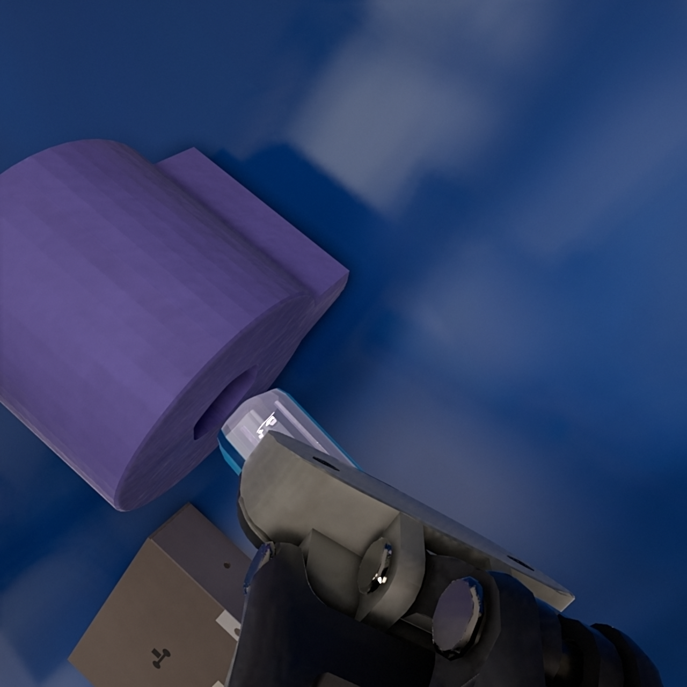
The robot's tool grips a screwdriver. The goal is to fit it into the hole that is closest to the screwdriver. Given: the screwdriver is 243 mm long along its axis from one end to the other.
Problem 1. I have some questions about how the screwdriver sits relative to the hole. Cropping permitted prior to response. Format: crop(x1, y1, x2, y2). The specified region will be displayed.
crop(160, 320, 320, 480)
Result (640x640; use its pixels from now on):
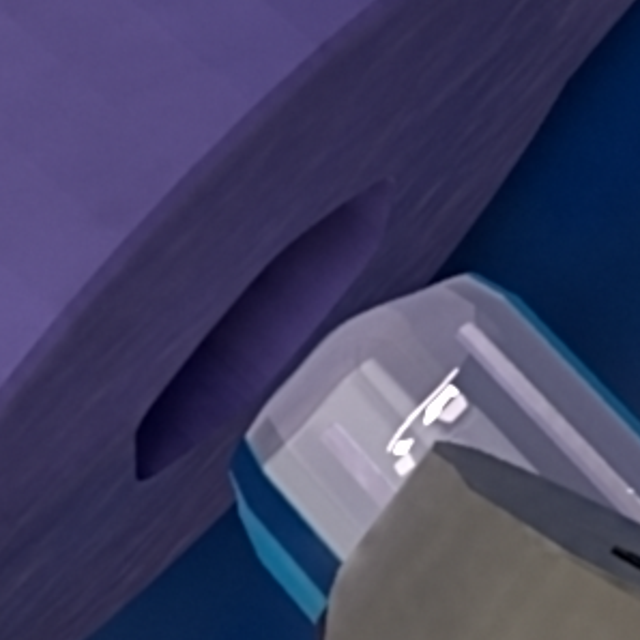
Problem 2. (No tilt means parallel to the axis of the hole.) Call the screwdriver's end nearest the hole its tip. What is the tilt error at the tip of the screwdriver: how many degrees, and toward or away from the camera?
12° away from the camera
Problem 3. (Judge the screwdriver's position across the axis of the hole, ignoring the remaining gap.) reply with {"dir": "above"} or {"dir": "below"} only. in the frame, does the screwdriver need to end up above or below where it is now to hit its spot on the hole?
{"dir": "below"}
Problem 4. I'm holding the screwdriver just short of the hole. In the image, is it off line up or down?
up
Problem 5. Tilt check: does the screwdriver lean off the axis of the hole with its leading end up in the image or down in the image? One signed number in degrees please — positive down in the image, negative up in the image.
-6
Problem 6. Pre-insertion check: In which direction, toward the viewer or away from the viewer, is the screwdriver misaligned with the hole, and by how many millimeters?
Away from the viewer, 1.6 mm
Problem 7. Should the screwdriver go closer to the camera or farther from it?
Closer
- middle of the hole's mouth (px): (267, 329)
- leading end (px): (343, 376)
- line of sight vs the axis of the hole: 78°
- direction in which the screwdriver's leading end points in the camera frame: [-0.68, -0.64, 0.35]
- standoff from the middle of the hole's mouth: 5.4 mm
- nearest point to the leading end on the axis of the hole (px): (330, 384)
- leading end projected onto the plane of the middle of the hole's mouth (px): (280, 322)
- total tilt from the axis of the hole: 14°
